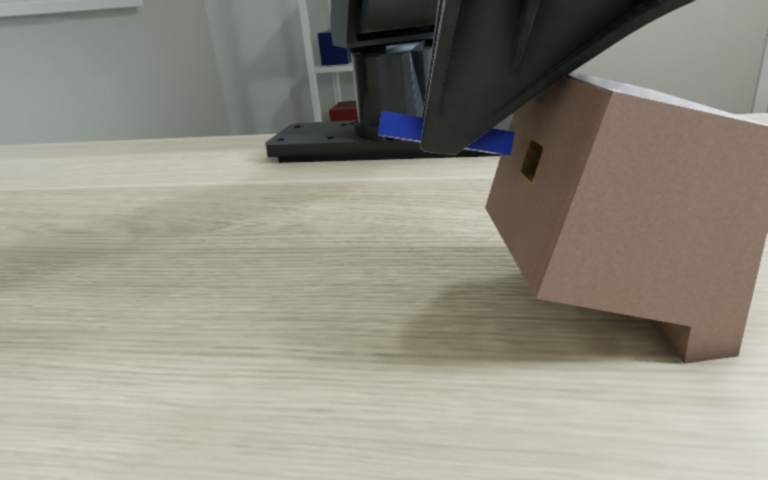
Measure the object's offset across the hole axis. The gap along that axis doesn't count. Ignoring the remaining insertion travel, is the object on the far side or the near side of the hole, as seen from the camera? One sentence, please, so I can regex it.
It is on the far side.
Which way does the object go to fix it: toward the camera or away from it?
Toward the camera, 5 mm.
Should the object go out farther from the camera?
No
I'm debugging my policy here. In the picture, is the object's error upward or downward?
Upward
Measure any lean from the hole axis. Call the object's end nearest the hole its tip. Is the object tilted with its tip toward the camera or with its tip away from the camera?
It's tilted 5° with its tip toward the camera.
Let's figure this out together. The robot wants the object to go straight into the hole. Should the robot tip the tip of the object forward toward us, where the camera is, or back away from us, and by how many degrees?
Back away from us, 5 degrees.
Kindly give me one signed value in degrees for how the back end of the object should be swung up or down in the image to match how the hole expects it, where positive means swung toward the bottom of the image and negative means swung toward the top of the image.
-3°
